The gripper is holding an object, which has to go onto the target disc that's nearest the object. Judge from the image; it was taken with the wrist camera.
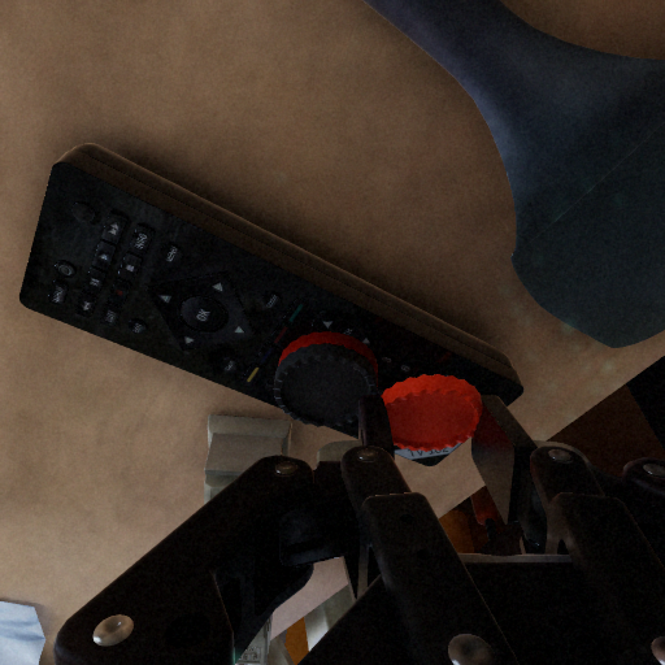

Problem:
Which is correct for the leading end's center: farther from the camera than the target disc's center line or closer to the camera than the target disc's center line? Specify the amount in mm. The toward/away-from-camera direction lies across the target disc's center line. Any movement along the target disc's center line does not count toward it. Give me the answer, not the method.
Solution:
Farther, 4.0 mm
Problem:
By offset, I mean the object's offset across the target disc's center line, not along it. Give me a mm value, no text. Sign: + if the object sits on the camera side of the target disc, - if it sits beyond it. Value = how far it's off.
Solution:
-4.0
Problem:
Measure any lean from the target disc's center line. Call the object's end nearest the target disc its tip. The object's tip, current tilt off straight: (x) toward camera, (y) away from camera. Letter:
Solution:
x
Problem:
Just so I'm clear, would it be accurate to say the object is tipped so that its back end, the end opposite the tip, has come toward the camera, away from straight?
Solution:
No
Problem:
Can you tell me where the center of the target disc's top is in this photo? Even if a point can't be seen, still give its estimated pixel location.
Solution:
[325, 394]
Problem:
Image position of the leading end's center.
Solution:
[427, 406]
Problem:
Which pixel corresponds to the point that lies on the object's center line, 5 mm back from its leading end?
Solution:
[429, 419]
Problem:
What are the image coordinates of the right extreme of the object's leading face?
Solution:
[481, 403]
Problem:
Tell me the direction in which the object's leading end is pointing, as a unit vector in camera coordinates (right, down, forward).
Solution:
[0.00, -0.73, 0.69]
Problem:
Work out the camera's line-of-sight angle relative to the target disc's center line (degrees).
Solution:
46.9 degrees
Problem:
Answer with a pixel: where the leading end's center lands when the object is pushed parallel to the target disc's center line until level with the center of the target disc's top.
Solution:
[426, 397]
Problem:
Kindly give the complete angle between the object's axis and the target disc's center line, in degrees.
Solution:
6.5 degrees
